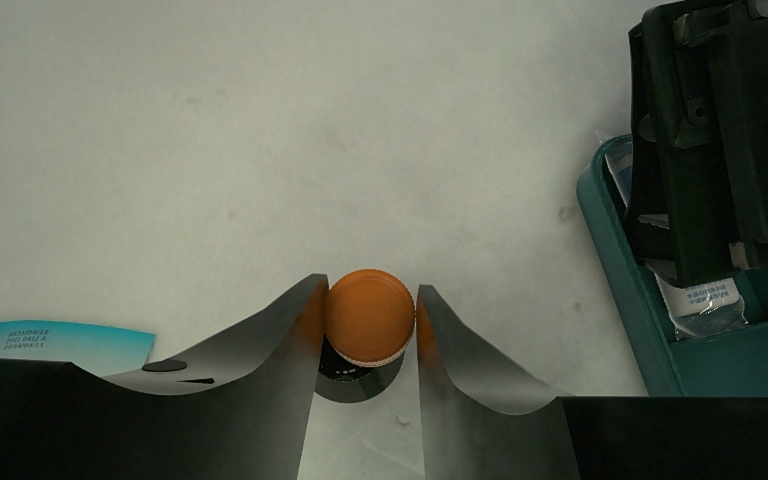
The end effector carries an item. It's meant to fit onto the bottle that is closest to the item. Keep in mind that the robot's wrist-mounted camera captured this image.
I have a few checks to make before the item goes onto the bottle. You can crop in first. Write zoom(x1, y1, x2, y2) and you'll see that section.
zoom(270, 220, 470, 420)
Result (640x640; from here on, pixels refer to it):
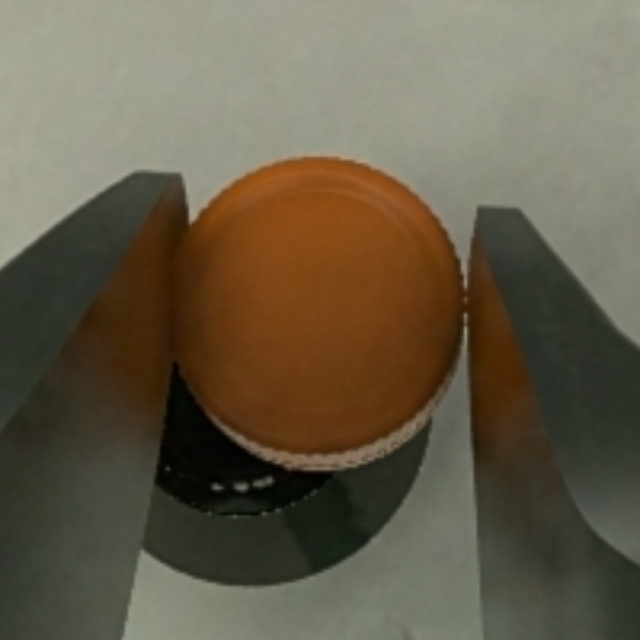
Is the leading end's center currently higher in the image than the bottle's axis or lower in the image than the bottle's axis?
higher
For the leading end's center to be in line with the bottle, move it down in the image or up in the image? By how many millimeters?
down, 4.0 mm
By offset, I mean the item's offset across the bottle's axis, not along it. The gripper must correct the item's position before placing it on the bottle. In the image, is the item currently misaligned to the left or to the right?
To the right
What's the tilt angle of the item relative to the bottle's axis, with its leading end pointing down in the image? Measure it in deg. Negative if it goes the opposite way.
0
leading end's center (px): (321, 324)
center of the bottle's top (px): (230, 367)
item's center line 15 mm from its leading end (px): (316, 302)
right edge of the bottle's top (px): (345, 367)
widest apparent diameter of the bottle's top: 236 px
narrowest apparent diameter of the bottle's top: 227 px
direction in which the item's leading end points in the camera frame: [0.01, 0.30, 0.95]
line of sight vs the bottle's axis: 8°
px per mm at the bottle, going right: 9.6
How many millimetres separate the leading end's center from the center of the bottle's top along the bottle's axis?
Unclear when looking along the axis: about 0 to 11 mm. A side view would help.
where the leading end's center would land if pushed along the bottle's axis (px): (321, 327)
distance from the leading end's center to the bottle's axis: 10.4 mm
